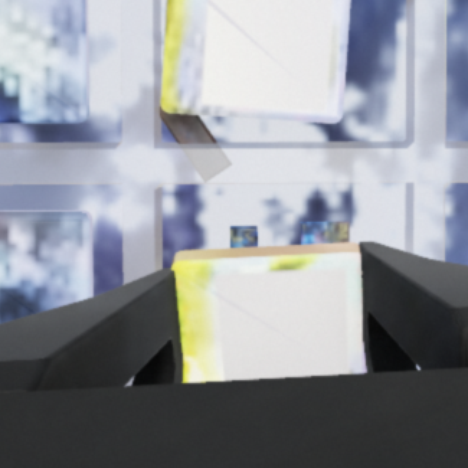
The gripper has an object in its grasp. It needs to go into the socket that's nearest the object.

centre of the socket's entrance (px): (284, 283)
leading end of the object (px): (271, 311)
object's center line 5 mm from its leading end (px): (271, 327)
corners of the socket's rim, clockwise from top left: (153, 182), (414, 181), (413, 382), (155, 385)
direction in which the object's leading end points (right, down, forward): [-0.03, -0.32, 0.95]
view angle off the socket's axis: 13 deg
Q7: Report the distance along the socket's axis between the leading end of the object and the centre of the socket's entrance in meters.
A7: Unclear from nearly end-on: about 0.000 to 0.014 m. A side view would help.
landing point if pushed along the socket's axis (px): (271, 305)
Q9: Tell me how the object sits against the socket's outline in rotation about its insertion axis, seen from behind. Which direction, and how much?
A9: Counterclockwise, 3 degrees
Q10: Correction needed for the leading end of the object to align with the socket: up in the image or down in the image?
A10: up
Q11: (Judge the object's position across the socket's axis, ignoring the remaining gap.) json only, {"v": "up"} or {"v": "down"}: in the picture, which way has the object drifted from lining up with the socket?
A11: {"v": "down"}
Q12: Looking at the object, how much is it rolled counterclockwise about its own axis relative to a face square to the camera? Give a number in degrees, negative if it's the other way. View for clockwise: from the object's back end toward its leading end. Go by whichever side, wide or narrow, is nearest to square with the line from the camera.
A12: 3
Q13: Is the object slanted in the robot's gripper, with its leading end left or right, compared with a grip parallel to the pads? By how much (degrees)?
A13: 0 deg
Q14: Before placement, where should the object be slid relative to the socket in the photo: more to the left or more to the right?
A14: It should be slid more to the right.
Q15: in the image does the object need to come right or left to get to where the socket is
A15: right
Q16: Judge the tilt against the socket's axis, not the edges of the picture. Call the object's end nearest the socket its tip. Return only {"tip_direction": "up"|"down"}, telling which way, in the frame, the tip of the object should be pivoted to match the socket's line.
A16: {"tip_direction": "down"}
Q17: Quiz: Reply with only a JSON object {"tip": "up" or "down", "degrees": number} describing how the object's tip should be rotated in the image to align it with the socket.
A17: {"tip": "down", "degrees": 16}
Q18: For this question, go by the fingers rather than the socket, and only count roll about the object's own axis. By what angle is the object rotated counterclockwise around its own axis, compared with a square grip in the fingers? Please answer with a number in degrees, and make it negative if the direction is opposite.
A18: 0
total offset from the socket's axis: 0.005 m
